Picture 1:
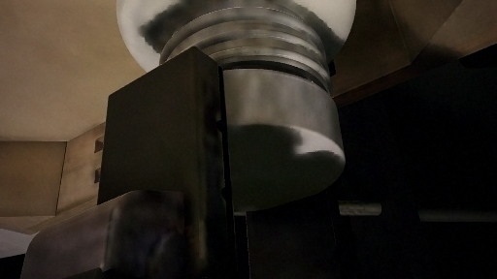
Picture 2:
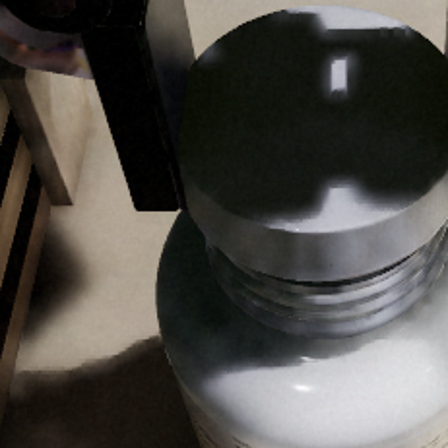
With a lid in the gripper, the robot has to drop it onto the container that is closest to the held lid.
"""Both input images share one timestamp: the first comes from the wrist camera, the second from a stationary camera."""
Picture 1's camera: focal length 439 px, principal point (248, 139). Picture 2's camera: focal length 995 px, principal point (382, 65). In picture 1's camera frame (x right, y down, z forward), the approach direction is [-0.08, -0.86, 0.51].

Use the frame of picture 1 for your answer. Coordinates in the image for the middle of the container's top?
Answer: (247, 114)
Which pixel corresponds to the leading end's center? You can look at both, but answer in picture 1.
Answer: (241, 128)
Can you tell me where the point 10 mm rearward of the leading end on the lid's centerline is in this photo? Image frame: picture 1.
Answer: (244, 171)
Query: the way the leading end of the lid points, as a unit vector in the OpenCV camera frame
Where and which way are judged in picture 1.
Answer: [-0.07, -0.87, 0.49]
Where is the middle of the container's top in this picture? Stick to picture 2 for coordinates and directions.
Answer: (327, 179)
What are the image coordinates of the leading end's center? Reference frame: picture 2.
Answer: (323, 157)
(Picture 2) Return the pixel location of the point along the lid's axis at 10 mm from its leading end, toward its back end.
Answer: (320, 112)
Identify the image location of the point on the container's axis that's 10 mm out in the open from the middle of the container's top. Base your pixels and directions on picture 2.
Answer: (325, 137)
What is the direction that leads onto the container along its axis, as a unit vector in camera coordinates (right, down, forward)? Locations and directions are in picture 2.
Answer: [-0.01, 0.66, 0.75]
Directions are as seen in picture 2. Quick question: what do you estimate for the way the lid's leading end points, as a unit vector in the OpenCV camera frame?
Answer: [-0.01, 0.67, 0.74]
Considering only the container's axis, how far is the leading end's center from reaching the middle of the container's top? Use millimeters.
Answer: 2.3 mm
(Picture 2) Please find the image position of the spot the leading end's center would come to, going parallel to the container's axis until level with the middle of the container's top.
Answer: (323, 167)
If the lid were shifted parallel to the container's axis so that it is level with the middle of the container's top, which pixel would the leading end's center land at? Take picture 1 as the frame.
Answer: (240, 119)
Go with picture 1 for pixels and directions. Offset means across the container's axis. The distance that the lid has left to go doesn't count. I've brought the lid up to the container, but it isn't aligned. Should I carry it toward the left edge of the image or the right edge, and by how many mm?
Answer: The right edge, 1.5 mm
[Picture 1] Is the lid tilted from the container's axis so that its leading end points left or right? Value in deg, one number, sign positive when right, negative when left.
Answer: 1
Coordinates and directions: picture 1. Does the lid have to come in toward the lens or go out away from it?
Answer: in
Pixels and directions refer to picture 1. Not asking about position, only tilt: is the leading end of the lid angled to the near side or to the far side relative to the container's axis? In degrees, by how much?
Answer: 1 degree to the near side
